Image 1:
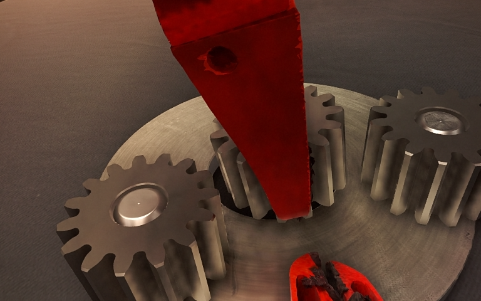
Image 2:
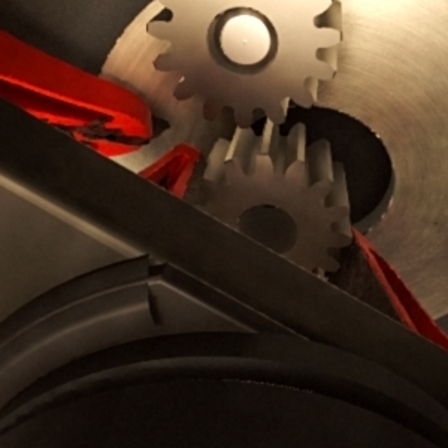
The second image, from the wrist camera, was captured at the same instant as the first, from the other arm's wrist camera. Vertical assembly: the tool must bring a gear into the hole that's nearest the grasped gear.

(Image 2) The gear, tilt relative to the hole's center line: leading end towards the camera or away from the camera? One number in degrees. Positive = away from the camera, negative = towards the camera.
7.2

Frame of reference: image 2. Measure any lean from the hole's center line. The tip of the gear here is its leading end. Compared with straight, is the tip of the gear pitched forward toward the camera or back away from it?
The tip is pitched back away from the camera.

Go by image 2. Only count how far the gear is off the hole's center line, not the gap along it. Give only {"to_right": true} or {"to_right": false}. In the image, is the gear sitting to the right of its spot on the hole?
{"to_right": false}

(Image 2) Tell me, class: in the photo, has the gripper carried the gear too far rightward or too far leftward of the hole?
It has carried it too far leftward.

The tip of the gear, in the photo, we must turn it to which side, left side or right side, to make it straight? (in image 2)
right
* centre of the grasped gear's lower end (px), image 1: (285, 175)
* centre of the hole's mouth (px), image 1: (272, 167)
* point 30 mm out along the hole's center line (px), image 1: (269, 101)
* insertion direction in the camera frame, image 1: [0.09, 0.78, 0.62]
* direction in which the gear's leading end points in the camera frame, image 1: [0.21, 0.75, 0.63]
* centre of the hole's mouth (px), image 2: (308, 182)
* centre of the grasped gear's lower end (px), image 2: (272, 184)
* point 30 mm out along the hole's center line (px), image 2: (302, 249)
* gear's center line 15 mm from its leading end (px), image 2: (269, 210)
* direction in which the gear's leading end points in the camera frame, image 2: [0.07, -0.34, 0.94]
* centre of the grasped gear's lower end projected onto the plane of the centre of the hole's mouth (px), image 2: (274, 176)
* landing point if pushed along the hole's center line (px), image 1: (285, 184)

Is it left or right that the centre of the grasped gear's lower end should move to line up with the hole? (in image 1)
left
